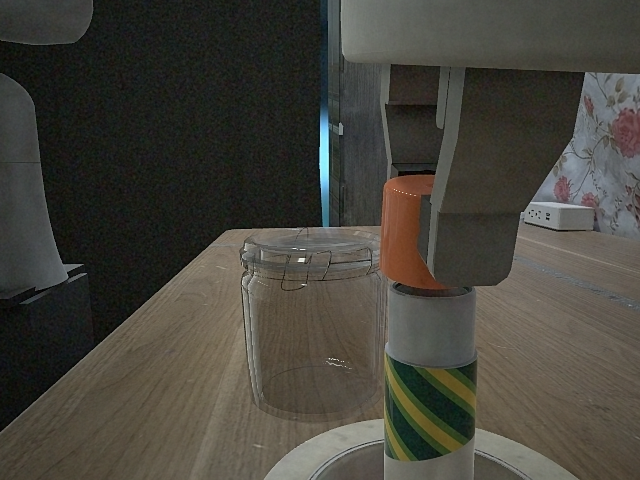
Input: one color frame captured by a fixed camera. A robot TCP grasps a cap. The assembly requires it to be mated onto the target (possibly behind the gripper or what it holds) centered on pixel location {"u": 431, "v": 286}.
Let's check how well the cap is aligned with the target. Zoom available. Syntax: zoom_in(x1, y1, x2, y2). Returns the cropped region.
zoom_in(320, 160, 520, 360)
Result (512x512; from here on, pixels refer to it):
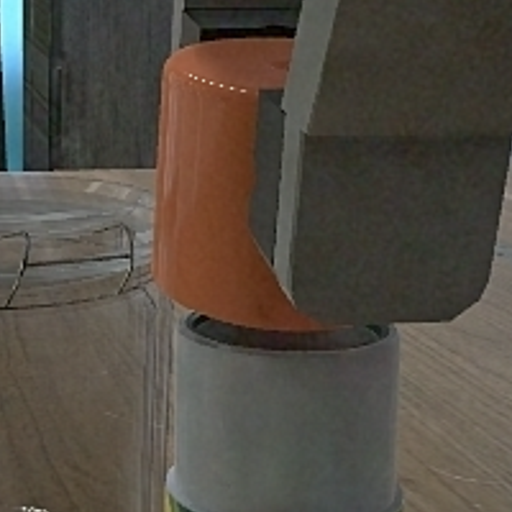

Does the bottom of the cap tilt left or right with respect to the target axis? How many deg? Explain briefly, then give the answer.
Bottom at [271, 277]
10 mm back along its center line: [279, 193]
If it were straight, that would be at [272, 188]
The difference has a component of 6.6 px right
At about 9.42 px/mm, that's 6.6 / 9.42 = 0.7 mm
Its upper end leans asin(0.7 / 10) = 4° that way, so its bottom points left
Answer: Left, 4°

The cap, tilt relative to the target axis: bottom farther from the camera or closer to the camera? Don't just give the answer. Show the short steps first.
If it were straight, the cap would be seen about 78° from end-on
It's seen about 66° from end-on
Its upper end leans 78 - 66 = 12° closer to the camera, so its bottom points farther from the camera
Answer: Farther
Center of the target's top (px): [285, 324]
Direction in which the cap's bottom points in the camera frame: [-0.01, 0.93, 0.35]
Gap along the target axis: 5.2 mm
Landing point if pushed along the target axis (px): [270, 323]
